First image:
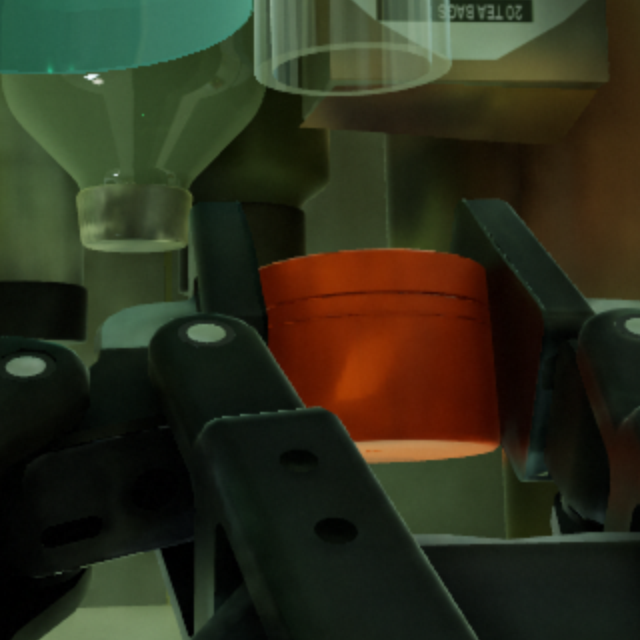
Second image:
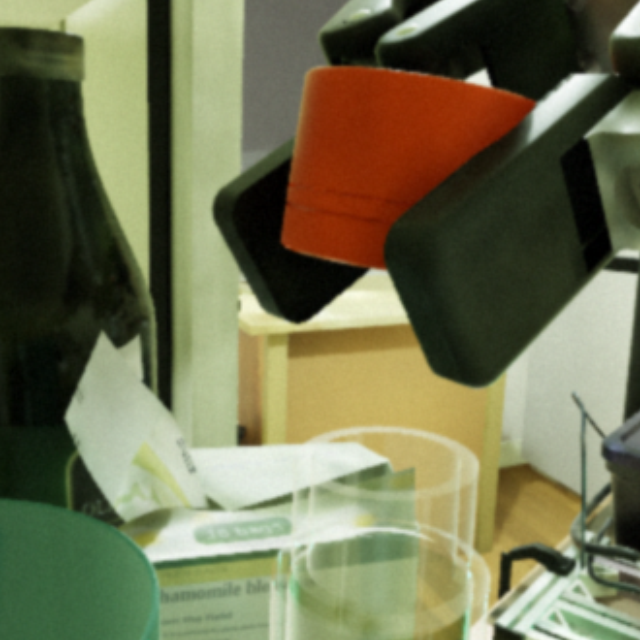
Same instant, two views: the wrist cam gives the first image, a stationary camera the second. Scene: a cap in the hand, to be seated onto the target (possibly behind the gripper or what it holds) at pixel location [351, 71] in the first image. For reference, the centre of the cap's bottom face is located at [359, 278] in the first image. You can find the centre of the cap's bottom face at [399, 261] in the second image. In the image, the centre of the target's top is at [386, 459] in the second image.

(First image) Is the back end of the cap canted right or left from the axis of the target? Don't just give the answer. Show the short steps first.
Leading end at [359, 278]
20 mm back along its center line: [370, 433]
If it were straight, that would be at [364, 434]
The difference has a component of 6.3 px right
At about 8.03 px/mm, that's 6.3 / 8.03 = 0.8 mm
Its back end leans asin(0.8 / 20) = 2° that way, so its leading end points left
=> right
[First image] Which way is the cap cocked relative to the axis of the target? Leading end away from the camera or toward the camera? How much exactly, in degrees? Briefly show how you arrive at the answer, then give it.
If it were straight, the cap would be seen about 84° from end-on
It's seen about 77° from end-on
Its back end leans 84 - 77 = 7° toward the camera, so its leading end points away from the camera
=> away, 7°
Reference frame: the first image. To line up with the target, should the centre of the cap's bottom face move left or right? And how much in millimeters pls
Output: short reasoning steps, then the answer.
Leading end at [359, 278], target at [351, 71]
Gap along the axis ≈ 28.2 mm
Pushed straight on, it lands at [353, 70]
Its miss has a component of 2.1 px right
Scale that way ≈ 7.57 px/mm
Offset = 2.1 / 7.57 = 0.3 mm
=> left, 0.3 mm
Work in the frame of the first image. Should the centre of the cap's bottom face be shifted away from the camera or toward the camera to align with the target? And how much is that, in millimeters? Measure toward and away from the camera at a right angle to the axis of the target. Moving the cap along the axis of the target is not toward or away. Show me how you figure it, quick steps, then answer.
The first image: leading end at [359, 278], target at [351, 71]
The second image: leading end at [399, 261], target at [386, 459]
Let g be the gap along the axis, d the offset away from the first image's camera, and s the offset to the right in the first image
s ≈ 0.3 mm
In the first image it looks 27.0 mm out along the axis: 0.96 g + 0.27 d = 27.0
In the second image it looks 0.4 mm across the axis (right is positive): -0.6 d + 0.8 s = 0.4
Solving: g = 28.2 mm, d = -0.3 mm
=> away, 0.3 mm
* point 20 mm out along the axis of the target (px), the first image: [355, 217]
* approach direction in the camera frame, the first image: [0.00, -0.99, 0.16]
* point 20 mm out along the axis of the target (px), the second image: [393, 321]
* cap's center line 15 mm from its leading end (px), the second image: [416, 148]
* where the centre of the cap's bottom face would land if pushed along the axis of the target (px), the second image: [389, 459]
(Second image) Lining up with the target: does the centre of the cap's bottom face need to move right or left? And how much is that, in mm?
left, 0.4 mm
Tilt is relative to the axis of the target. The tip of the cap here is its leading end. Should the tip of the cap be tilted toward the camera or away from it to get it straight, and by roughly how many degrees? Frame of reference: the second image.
Away from the camera, 4°
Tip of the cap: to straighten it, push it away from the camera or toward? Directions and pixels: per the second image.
Away
